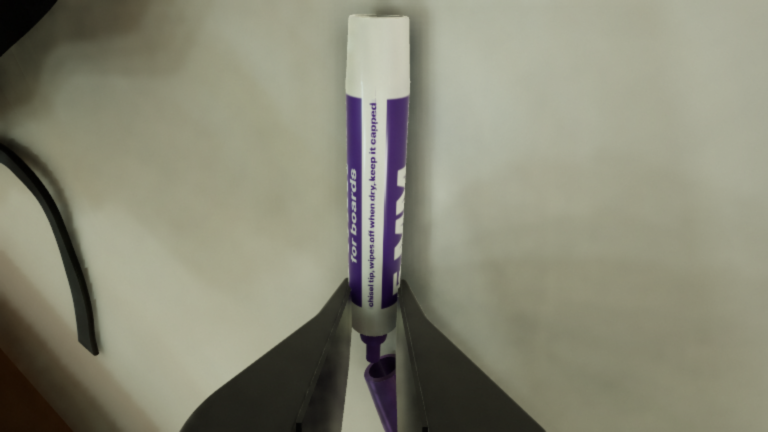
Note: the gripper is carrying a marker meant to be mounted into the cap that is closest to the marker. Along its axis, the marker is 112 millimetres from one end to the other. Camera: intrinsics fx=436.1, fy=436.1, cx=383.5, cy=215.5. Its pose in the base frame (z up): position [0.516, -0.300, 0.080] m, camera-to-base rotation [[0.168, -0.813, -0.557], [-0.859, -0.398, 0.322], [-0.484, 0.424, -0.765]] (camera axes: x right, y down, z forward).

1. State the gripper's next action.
Swing the marker's rear end 19° left and 18° farther from the camera, pivoting on its leading end. Move the marker 2.6 mm right. Then slide it straight in.
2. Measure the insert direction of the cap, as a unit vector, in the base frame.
[-0.81, -0.59, 0.01]
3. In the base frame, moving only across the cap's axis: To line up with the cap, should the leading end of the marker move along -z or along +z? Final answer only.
-z
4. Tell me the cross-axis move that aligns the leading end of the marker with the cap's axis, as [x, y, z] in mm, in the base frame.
[1.1, -1.6, -1.7]
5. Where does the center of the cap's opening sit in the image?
(383, 367)
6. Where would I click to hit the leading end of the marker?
(373, 362)
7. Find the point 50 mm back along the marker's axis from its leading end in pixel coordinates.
(375, 240)
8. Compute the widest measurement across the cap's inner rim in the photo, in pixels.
32 px
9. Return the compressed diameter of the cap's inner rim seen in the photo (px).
17 px
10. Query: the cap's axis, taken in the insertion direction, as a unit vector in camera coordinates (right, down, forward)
[0.37, 0.90, 0.25]
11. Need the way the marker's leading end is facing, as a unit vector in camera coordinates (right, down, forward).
[-0.02, 0.89, 0.45]
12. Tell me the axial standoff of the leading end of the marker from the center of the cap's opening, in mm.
3.5 mm
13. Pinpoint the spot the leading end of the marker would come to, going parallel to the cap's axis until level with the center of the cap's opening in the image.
(376, 370)
